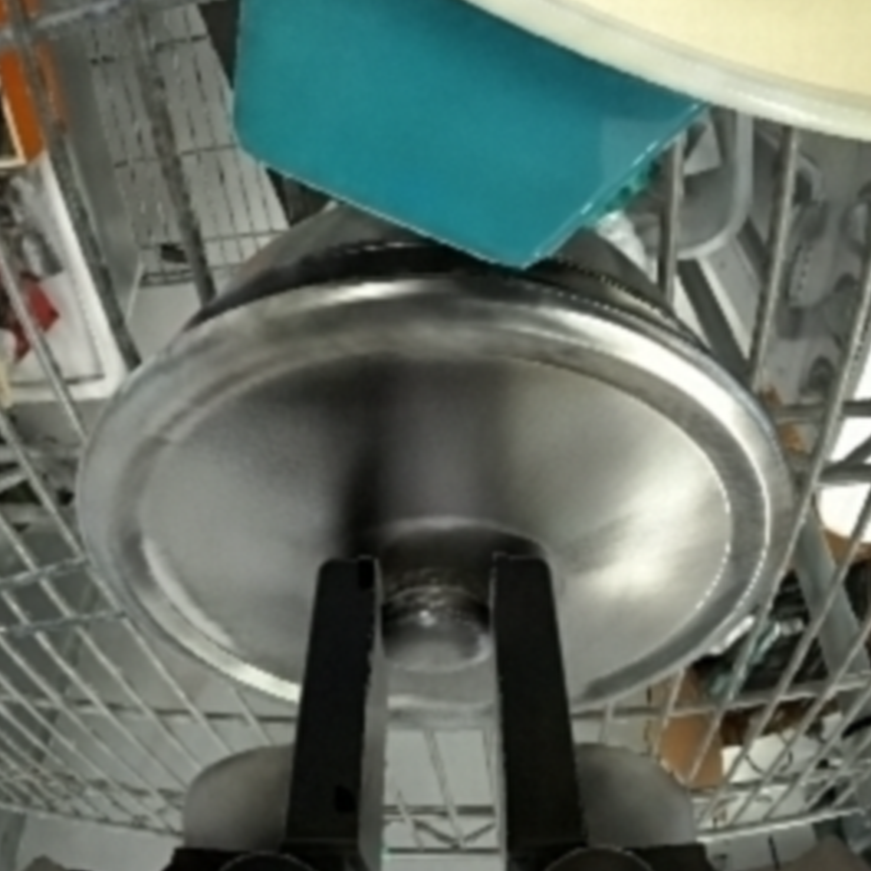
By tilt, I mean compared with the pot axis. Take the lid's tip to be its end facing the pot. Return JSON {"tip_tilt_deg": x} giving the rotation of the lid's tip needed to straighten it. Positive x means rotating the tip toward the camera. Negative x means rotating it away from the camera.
{"tip_tilt_deg": -2}
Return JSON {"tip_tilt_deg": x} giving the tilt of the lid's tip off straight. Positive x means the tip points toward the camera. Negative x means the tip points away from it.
{"tip_tilt_deg": 2}
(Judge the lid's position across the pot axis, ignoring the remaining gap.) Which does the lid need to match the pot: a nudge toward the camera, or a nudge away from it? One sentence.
It needs a nudge away from the camera.
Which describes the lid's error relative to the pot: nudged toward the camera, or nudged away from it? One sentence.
It's nudged toward the camera.
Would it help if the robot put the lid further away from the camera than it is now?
Yes
